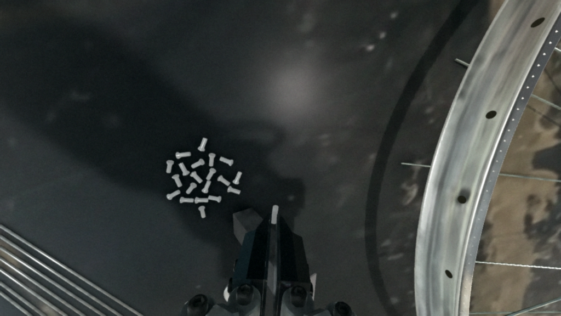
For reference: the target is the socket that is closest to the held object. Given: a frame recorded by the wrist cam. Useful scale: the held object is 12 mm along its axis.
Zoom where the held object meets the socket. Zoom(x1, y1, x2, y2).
zoom(230, 190, 330, 290)
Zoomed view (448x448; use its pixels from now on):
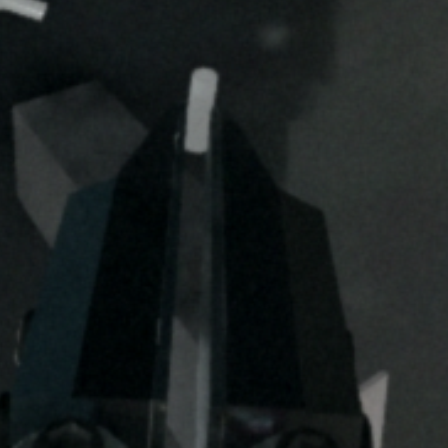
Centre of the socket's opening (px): (207, 272)
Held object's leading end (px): (195, 144)
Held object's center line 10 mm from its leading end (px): (203, 88)
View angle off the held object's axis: 52 deg
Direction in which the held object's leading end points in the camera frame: [-0.13, 0.94, 0.32]
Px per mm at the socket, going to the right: 6.1
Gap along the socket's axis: 26 mm
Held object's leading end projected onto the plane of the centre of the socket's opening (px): (192, 281)
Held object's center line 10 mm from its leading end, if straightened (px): (196, 86)
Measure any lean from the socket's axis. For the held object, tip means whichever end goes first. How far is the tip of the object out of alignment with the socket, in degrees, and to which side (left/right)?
6 degrees, left
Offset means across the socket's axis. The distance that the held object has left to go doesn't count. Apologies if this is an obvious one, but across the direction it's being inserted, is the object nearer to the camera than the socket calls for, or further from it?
nearer
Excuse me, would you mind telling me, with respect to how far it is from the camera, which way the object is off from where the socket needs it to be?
Too near the camera
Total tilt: 7 deg
